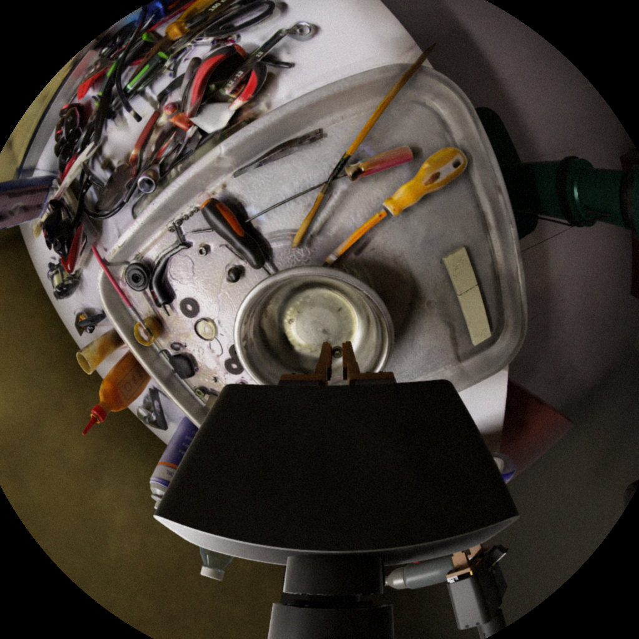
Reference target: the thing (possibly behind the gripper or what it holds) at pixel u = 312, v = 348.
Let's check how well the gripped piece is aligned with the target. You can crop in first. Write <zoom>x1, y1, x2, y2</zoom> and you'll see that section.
<zoom>170, 100, 550, 480</zoom>
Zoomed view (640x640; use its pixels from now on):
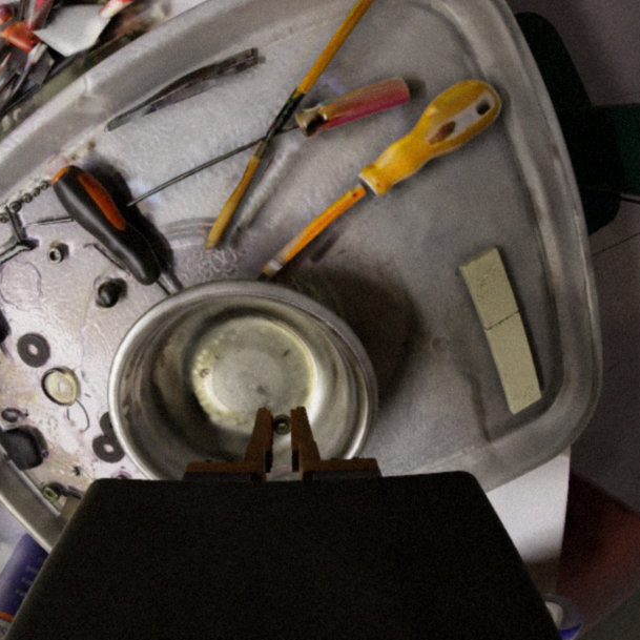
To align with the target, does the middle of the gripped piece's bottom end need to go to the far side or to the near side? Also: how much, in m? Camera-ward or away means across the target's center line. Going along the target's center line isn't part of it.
Far side, 0.0008 m
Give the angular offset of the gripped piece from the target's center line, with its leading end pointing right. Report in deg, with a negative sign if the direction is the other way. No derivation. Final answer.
+1.0
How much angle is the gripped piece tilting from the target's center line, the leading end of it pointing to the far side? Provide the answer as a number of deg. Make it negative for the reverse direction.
+1.2
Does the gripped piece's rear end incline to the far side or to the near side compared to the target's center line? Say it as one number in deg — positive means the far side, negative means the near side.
-1.2
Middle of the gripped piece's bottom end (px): [282, 422]
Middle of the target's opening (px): [240, 419]
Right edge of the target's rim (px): [367, 423]
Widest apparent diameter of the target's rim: 250 px
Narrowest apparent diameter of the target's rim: 215 px
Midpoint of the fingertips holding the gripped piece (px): [282, 419]
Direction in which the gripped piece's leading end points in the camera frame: [0.06, -0.42, 0.90]
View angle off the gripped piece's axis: 32.2 deg
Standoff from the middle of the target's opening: 0.0030 m
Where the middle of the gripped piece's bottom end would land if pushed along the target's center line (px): [282, 419]
